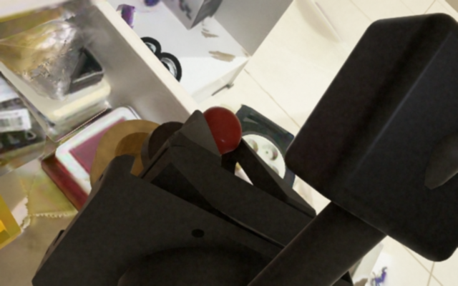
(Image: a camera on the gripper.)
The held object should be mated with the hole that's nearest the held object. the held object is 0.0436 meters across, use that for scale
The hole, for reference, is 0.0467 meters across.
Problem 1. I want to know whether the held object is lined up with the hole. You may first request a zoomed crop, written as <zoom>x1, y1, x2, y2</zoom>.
<zoom>60, 40, 280, 260</zoom>
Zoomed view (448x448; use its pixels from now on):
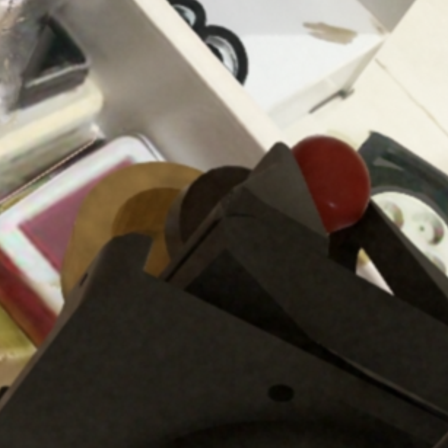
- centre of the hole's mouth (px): [172, 239]
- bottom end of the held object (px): [224, 238]
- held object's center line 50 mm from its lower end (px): [303, 195]
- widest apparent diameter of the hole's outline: 123 px
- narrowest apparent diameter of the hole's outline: 104 px
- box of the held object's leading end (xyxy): [162, 177, 280, 302]
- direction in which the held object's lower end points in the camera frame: [-0.58, 0.28, 0.77]
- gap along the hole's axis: 40 mm
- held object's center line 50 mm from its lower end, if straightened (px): [278, 160]
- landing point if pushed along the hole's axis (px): [192, 284]

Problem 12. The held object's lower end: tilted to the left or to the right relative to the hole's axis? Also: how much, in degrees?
left, 9.8°

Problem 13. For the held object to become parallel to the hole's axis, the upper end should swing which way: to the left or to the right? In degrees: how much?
left, 9.8°

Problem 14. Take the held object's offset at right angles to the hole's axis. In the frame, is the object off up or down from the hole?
down

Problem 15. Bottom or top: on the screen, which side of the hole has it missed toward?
bottom

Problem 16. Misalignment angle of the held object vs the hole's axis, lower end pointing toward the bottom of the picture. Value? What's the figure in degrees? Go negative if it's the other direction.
-10.0

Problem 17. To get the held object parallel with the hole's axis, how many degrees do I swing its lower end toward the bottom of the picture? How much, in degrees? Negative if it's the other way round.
10.0
